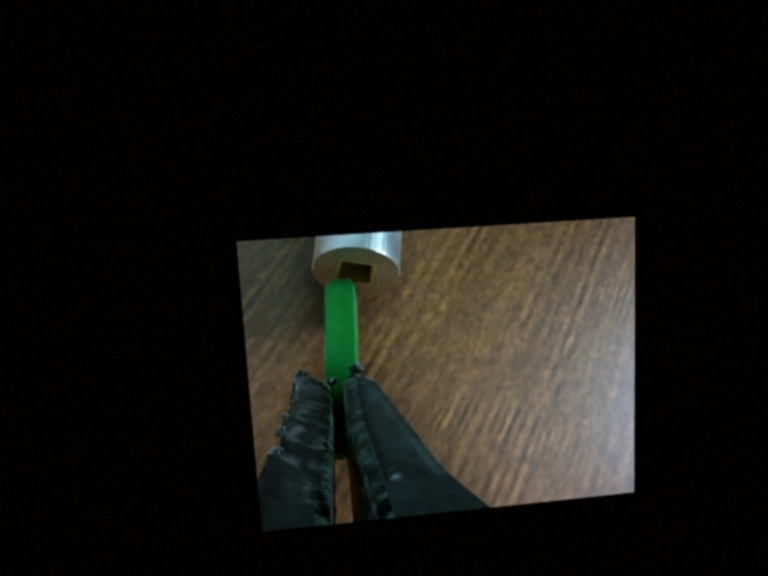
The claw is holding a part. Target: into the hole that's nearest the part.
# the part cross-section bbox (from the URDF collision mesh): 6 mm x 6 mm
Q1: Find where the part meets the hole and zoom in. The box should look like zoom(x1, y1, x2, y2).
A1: zoom(220, 200, 450, 430)
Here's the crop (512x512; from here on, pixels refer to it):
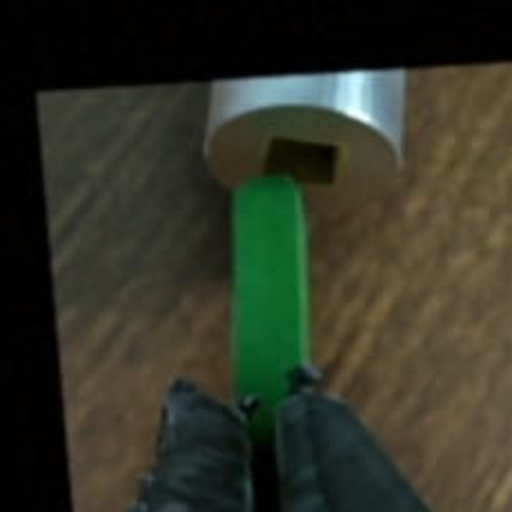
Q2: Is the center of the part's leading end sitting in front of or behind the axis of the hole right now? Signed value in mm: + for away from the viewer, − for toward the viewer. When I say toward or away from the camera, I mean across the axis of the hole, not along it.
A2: -0.4
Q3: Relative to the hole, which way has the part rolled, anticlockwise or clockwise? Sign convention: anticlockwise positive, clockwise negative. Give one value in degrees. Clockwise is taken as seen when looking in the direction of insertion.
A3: +14.2
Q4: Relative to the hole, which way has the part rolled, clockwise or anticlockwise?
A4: Anticlockwise
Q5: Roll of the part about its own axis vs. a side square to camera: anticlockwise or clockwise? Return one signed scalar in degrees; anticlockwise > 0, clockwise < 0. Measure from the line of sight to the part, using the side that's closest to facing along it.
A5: +7.0
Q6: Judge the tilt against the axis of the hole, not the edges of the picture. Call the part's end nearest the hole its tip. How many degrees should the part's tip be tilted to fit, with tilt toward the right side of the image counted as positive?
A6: 5.6°
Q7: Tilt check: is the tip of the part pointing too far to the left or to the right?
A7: left
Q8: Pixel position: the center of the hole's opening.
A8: [302, 161]
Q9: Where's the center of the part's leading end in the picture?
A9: [268, 186]
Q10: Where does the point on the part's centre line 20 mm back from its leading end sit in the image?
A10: [272, 385]
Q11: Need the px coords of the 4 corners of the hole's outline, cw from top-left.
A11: [270, 136], [344, 146], [332, 186], [262, 176]
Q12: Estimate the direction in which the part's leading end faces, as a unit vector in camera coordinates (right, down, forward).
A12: [-0.05, -0.84, 0.53]
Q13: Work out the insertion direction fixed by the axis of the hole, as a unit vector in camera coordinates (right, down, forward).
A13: [0.05, -0.84, 0.54]
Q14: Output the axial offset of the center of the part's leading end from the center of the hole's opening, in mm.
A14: 3.3 mm
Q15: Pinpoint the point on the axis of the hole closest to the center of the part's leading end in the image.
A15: [299, 191]
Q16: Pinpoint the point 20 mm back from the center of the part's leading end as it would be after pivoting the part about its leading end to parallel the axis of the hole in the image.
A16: [248, 384]
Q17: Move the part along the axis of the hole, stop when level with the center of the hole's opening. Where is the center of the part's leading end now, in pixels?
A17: [271, 156]
